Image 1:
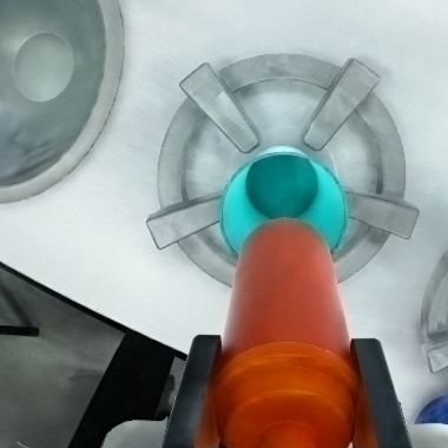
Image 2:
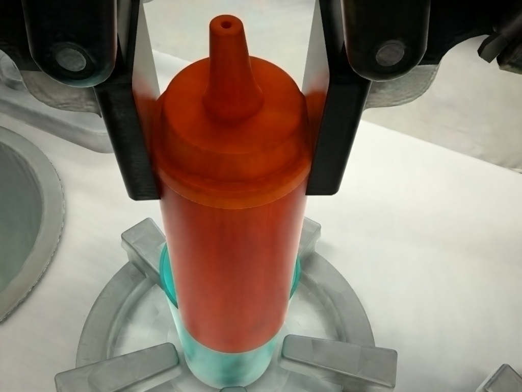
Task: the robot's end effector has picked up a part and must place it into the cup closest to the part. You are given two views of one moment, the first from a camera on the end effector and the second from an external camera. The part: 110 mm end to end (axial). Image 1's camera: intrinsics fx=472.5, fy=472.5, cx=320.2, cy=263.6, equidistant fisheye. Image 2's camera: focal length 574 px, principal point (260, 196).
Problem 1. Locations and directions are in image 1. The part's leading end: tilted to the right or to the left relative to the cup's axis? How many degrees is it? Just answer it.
0.5° left
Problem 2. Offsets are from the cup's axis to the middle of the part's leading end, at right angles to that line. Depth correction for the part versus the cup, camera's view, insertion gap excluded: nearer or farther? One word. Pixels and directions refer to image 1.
nearer
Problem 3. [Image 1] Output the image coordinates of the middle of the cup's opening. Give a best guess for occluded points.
(283, 216)
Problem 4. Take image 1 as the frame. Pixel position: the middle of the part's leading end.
(284, 261)
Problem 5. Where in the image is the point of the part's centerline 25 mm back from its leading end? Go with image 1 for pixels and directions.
(287, 287)
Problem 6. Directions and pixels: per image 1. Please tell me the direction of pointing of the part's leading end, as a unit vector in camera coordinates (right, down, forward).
[-0.10, -0.35, 0.93]
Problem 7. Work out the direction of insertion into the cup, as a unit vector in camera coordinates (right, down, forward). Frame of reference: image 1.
[-0.09, -0.35, 0.93]
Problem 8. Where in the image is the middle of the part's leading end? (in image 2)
(233, 303)
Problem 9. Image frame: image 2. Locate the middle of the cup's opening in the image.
(230, 262)
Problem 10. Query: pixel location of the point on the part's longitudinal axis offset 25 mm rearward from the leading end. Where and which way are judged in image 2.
(235, 262)
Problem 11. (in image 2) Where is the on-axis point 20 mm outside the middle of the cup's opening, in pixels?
(230, 228)
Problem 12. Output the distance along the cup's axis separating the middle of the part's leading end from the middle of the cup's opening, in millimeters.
2
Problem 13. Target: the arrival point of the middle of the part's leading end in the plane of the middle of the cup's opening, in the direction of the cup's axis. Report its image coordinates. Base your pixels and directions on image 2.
(233, 307)
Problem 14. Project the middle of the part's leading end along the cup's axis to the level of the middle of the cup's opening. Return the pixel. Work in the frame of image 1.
(284, 259)
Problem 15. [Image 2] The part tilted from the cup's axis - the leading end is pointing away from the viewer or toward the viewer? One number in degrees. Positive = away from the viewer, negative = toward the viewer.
+0.4
